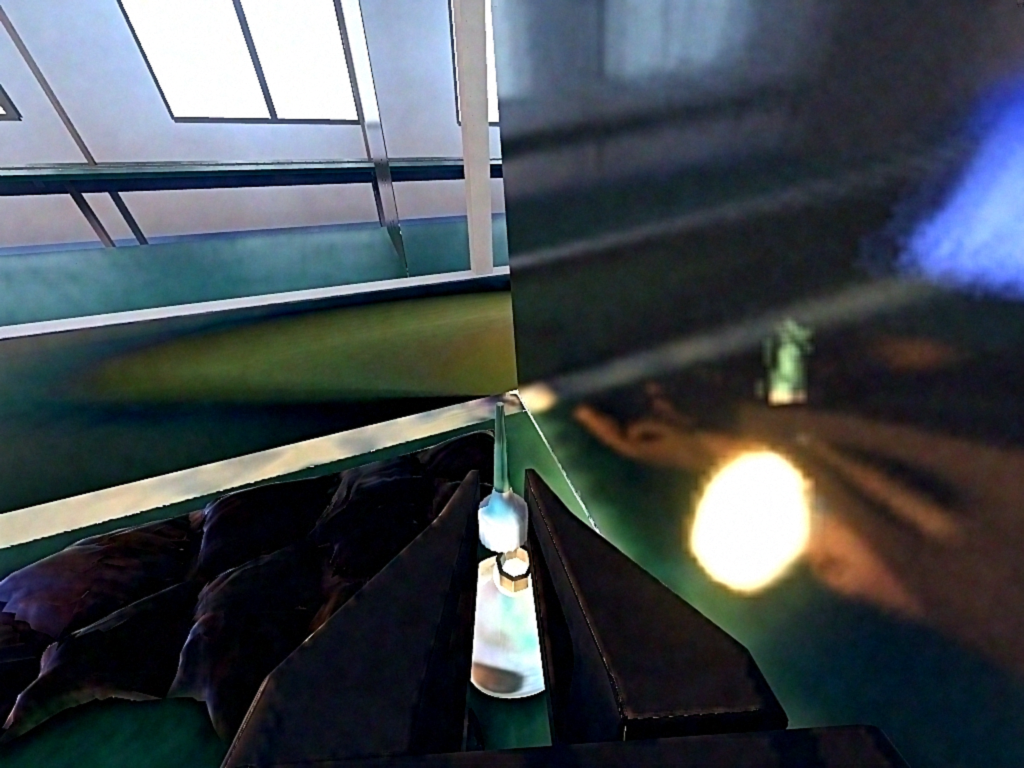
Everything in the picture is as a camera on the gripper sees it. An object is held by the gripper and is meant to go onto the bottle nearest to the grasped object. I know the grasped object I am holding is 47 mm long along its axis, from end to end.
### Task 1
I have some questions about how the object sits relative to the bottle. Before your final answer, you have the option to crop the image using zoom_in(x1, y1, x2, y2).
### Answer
zoom_in(390, 400, 610, 620)
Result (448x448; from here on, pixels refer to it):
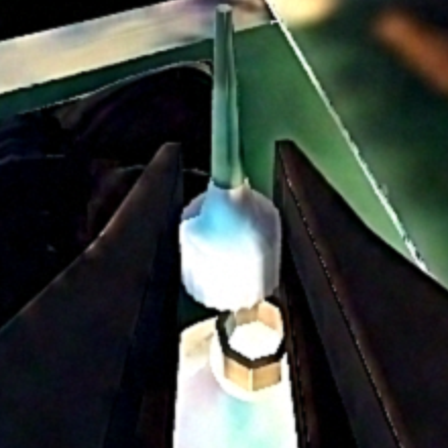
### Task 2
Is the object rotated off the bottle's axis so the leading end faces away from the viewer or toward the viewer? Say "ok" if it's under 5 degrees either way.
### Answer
toward
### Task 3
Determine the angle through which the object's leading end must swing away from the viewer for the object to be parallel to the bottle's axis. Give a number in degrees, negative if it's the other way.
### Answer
12
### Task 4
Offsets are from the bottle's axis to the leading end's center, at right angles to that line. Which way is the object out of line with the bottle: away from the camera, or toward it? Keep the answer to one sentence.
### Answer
It is out of line away from the camera.
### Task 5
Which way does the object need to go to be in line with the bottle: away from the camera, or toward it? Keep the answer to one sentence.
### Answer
It needs to go toward the camera.
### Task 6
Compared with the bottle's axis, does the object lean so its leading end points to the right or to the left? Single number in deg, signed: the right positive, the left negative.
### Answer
1
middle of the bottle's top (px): (255, 327)
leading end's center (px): (231, 268)
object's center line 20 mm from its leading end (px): (228, 169)
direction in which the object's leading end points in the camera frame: [0.01, 0.91, 0.41]
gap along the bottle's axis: 4.0 mm
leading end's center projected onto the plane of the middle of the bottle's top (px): (231, 282)
